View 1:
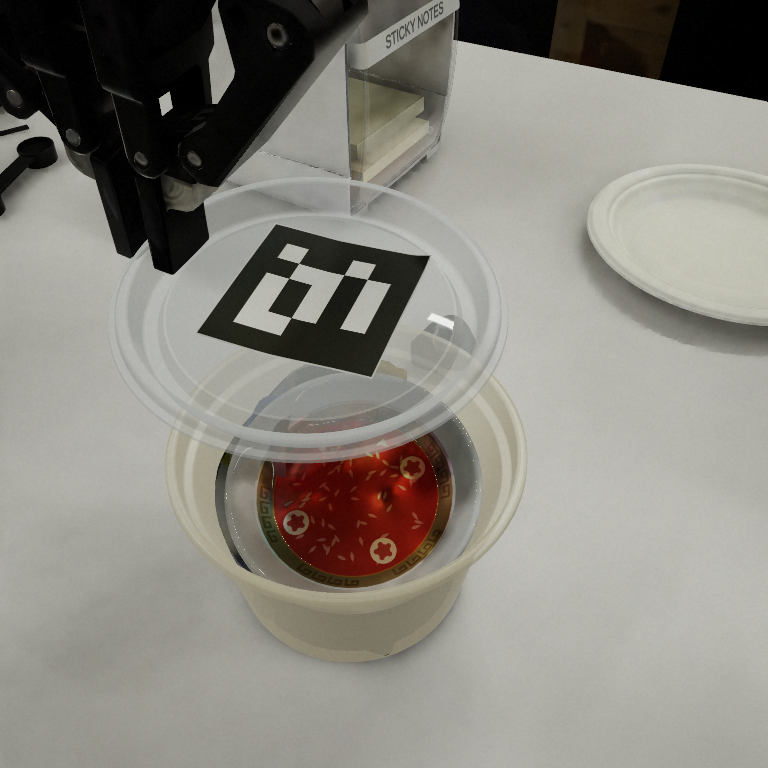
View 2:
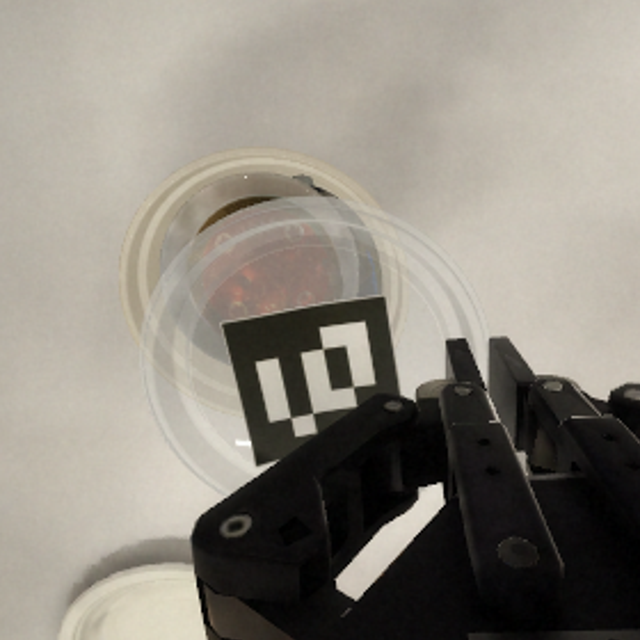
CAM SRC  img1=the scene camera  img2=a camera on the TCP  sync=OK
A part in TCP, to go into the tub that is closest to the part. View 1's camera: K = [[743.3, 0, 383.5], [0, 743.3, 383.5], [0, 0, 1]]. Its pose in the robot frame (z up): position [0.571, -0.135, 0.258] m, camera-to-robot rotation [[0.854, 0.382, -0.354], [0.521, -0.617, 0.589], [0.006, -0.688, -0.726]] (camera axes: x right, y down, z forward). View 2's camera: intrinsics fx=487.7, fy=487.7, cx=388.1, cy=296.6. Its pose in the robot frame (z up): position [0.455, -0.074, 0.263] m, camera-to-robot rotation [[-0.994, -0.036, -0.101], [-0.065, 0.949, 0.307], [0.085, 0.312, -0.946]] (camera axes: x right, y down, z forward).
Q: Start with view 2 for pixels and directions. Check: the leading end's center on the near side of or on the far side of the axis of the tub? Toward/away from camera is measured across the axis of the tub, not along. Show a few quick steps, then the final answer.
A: View 2: leading end at (320, 367), tub at (268, 296)
View 1: leading end at (312, 313), tub at (347, 436)
Let g be the gap along the axis, d the offset away from view 2's camera, and s the offset to the right in view 2
s ≈ 25.6 mm
In view 2 it looks 15.2 mm out along the axis: 0.34 g + 0.92 d - 0.17 s = 15.2
In view 1 it looks 39.0 mm out along the axis: 0.64 g + 0.51 d + 0.58 s = 39.0
Solving: g = 29.5 mm, d = 10.4 mm
Answer: far side

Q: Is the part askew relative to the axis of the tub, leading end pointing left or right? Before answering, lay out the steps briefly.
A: Leading end at (320, 367)
10 mm back along its center line: (317, 379)
If it were straight, that would be at (319, 380)
The difference has a component of 2.0 px left
At about 2.96 px/mm, that's 2.0 / 2.96 = 0.7 mm
Its tail end leans asin(0.7 / 10) = 4° that way, so its leading end points right
Answer: right

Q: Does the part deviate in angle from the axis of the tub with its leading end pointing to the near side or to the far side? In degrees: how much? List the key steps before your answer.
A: If it were straight, the part would be seen about 26° from end-on
It's seen about 25° from end-on
Its tail end leans 26 - 25 = 1° to the near side, so its leading end points to the far side
Answer: far side, 1°

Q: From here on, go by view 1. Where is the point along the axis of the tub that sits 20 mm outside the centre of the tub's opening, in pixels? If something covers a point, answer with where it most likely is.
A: (345, 393)

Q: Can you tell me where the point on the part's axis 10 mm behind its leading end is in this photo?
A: (311, 290)

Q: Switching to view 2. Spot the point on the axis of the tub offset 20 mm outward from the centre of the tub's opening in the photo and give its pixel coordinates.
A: (260, 314)

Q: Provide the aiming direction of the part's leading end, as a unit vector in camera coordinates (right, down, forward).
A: [-0.03, -0.27, 0.96]

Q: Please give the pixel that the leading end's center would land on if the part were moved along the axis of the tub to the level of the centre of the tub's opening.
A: (323, 335)

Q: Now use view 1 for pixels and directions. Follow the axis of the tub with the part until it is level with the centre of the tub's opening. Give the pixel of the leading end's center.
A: (317, 379)

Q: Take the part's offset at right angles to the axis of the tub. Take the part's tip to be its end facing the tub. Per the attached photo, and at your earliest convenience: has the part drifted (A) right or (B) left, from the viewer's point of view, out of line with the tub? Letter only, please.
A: B

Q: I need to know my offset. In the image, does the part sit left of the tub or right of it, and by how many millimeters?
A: Left of it, 8.4 mm
